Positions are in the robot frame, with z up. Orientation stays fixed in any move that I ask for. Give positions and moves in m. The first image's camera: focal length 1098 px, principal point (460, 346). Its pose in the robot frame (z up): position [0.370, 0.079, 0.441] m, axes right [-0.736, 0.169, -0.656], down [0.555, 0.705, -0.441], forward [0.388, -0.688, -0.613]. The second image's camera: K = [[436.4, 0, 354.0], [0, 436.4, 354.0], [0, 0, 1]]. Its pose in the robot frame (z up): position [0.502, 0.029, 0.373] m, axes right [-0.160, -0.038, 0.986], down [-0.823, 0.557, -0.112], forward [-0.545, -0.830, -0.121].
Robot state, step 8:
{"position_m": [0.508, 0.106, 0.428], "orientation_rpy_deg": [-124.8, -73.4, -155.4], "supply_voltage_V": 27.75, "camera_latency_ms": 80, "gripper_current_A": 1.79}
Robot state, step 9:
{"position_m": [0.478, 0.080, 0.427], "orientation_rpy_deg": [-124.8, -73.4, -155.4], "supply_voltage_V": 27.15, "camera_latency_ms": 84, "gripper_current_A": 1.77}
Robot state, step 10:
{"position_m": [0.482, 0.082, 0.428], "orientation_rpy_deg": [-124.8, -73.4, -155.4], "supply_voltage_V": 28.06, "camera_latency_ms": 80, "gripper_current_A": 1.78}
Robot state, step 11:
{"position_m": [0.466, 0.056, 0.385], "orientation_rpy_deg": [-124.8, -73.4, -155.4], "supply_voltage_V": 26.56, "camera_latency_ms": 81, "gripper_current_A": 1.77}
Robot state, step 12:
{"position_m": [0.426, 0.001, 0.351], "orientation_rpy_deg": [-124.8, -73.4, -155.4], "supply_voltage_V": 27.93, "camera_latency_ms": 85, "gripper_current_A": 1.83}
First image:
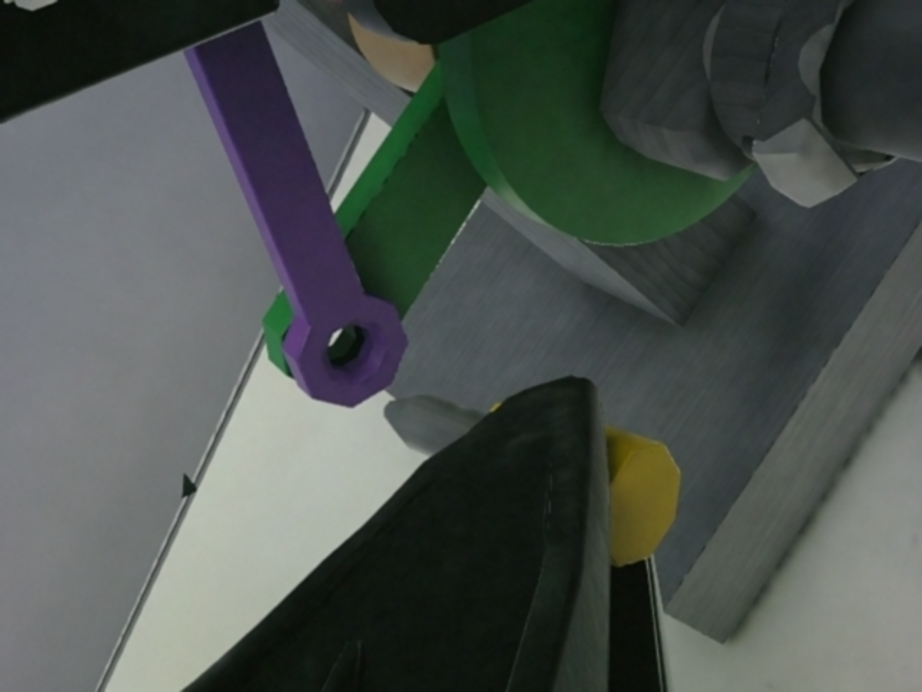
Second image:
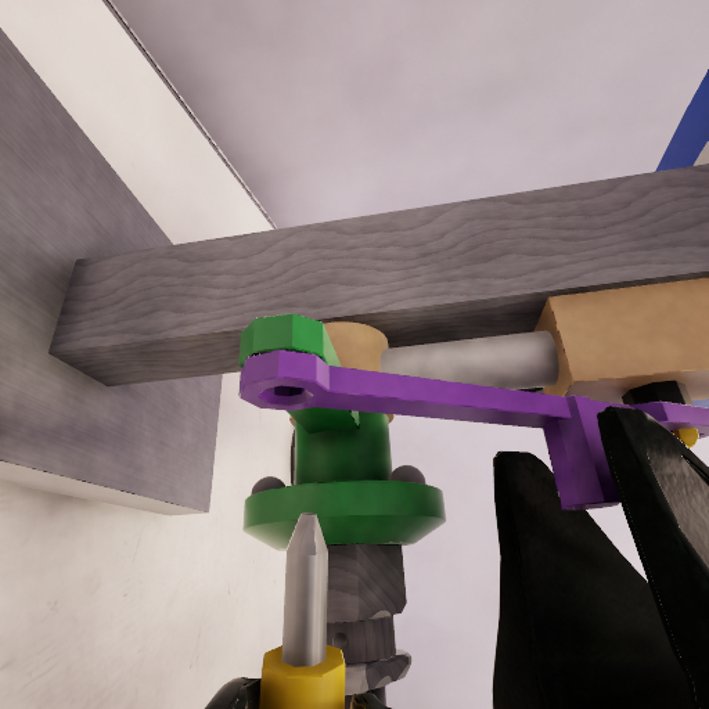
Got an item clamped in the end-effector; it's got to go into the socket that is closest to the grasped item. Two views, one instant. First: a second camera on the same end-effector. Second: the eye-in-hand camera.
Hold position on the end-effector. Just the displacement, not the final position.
[0.000, 0.000, 0.000]
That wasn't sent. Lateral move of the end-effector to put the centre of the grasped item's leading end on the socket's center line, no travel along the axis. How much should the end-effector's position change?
[-0.003, -0.002, -0.006]
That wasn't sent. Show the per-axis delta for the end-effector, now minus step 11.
[-0.040, -0.055, -0.034]
